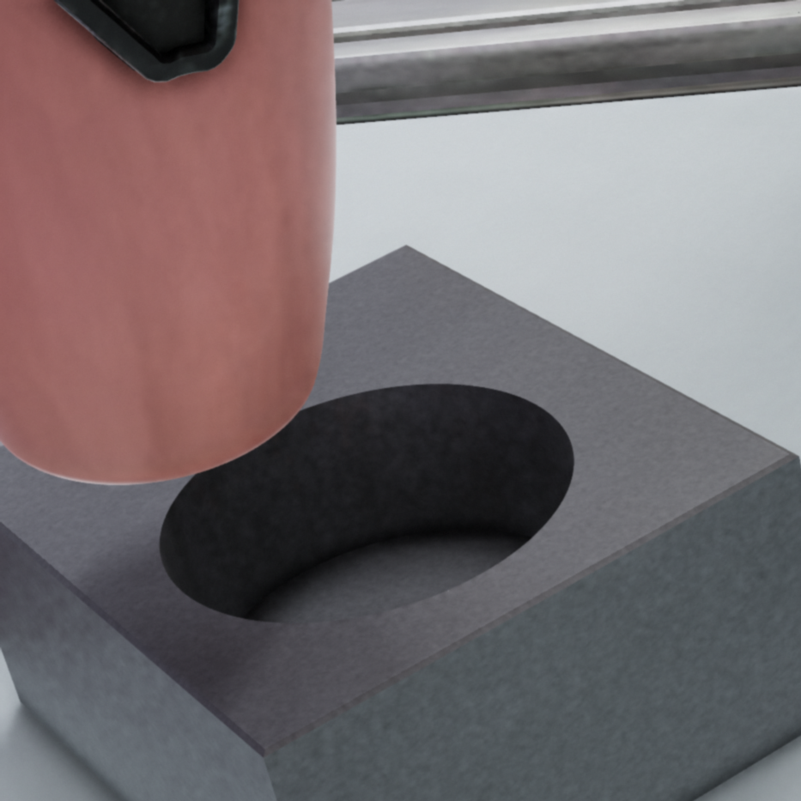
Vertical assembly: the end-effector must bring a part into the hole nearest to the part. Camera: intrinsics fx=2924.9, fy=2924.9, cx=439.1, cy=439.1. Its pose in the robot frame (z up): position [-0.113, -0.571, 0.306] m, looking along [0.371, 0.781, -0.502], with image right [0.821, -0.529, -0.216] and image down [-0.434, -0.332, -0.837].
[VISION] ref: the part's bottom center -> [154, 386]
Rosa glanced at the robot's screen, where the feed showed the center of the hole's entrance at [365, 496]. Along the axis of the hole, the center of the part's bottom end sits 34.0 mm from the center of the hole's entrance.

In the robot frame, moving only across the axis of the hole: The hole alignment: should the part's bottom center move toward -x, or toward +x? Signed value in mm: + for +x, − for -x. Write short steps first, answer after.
Move to the right ≈ 28.2 mm, along [0.93, -0.37, 0.00]
Move further from the camera ≈ 5.1 mm, along [0.37, 0.93, 0.00]
x: 28.2 × 0.93 + 5.1 × 0.37 = 28.1 mm
Final answer: +28.1
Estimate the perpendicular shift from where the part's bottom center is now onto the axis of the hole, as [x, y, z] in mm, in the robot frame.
[28.1, -5.6, 0.0]
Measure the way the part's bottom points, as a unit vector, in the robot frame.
[-0.03, 0.16, -0.99]
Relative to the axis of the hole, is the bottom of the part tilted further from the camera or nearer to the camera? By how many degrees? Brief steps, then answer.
If it were straight, the part would be seen about 62° from end-on
It's seen about 55° from end-on
Its top leans 62 - 55 = 7° nearer to the camera, so its bottom points further from the camera
Final answer: further, 7 degrees
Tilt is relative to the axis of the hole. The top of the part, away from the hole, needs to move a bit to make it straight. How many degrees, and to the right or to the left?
5° to the left
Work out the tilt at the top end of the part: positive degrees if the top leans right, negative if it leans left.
+5°
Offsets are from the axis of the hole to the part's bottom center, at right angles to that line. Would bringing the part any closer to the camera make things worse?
Yes
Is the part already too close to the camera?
Yes
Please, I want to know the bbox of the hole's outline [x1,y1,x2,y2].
[159, 384, 572, 622]
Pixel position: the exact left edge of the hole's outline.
[160, 557]
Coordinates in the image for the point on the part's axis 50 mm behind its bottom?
[100, 121]
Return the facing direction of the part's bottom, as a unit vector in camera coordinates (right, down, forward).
[0.10, 0.79, 0.61]
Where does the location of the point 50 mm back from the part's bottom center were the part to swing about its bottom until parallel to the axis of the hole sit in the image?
[67, 108]
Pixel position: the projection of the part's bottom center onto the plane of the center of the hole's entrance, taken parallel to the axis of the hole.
[208, 559]
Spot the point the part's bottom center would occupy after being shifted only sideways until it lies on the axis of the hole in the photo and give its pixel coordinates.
[317, 323]
